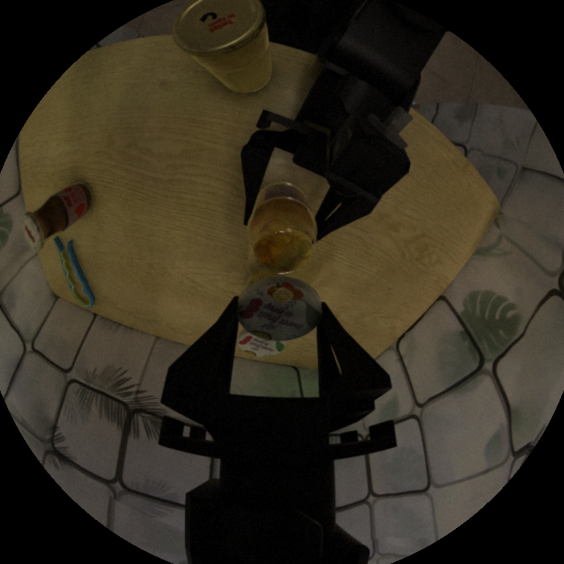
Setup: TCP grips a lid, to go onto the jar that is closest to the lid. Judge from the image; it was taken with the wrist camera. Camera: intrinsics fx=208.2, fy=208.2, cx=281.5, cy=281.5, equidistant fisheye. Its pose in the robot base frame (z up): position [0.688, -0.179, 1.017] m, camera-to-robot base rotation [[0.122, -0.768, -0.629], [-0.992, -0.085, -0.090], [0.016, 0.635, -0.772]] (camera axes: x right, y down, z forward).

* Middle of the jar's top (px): (283,266)
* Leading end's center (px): (279,308)
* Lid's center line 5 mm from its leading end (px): (279,314)
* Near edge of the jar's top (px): (282,229)
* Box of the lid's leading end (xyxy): [237, 276, 321, 333]
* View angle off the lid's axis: 47 degrees
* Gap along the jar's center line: 13.9 mm
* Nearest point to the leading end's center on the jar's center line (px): (283,279)
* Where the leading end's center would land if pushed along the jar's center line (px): (279,295)
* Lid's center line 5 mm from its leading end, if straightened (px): (279,314)
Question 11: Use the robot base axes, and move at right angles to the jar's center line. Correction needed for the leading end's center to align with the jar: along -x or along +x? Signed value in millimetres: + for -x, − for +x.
-27.1
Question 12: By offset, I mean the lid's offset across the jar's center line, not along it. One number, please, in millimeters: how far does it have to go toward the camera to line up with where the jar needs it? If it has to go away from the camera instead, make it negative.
+26.9 mm
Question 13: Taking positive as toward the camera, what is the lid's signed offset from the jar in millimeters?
-26.9 mm
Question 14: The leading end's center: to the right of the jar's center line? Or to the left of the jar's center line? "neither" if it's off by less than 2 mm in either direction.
Left
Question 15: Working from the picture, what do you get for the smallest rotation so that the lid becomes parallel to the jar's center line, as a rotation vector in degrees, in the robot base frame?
[0, 1, 0]
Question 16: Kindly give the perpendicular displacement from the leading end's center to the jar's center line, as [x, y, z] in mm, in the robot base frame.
[27.1, 0.5, 0.0]
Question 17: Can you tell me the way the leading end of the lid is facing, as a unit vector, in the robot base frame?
[0.01, 0.00, -1.00]
